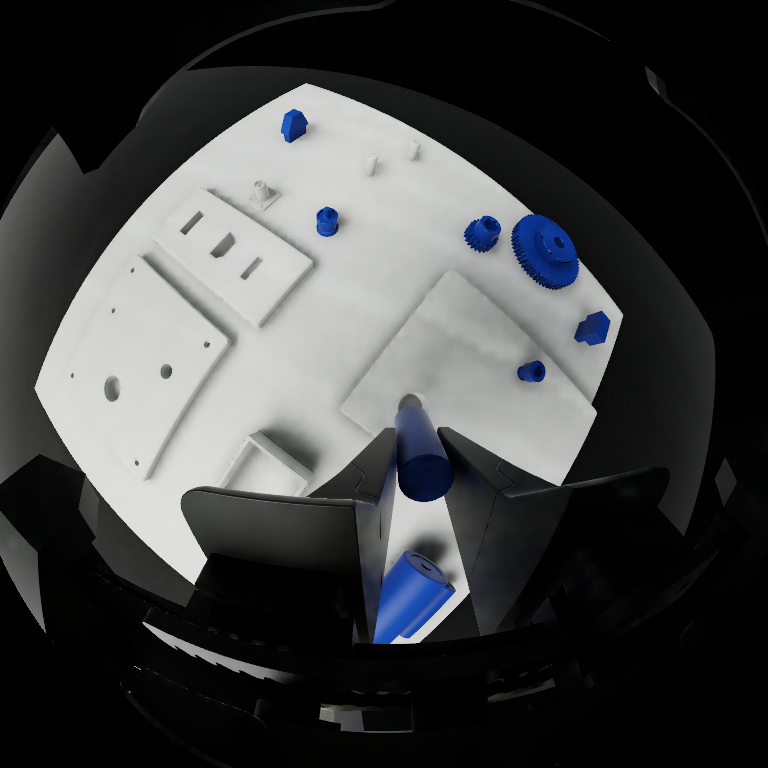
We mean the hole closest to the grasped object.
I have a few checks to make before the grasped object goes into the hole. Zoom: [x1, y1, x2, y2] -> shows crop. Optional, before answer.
[320, 370, 460, 510]
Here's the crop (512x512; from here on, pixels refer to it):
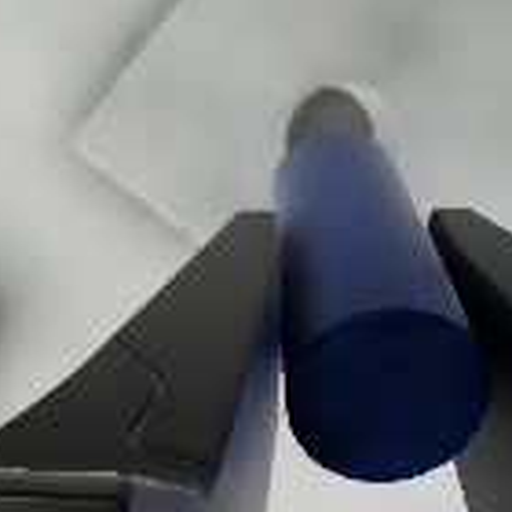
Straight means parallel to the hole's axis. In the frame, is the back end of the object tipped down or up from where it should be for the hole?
down
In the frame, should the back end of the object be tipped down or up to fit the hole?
up
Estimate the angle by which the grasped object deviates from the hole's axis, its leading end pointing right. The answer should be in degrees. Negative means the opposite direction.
+9
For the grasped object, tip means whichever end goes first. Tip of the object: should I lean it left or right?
Left.
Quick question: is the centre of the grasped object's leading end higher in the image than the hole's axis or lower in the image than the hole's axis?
Lower
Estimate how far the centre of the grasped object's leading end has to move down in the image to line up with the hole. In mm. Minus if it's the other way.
-5.4
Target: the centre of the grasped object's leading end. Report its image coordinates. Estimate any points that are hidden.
(336, 192)
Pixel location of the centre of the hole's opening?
(343, 141)
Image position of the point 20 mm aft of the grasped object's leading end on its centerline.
(353, 258)
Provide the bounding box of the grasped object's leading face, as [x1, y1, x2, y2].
[269, 128, 402, 254]
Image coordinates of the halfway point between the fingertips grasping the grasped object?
(337, 257)
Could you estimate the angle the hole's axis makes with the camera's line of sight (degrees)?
15
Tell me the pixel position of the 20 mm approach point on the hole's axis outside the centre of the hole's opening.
(383, 145)
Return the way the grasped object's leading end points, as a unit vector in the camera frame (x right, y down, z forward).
[0.01, -0.20, 0.98]
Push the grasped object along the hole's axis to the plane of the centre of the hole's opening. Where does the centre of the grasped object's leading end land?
(293, 179)
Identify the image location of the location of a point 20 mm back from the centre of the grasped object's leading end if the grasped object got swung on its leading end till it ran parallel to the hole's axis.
(384, 208)
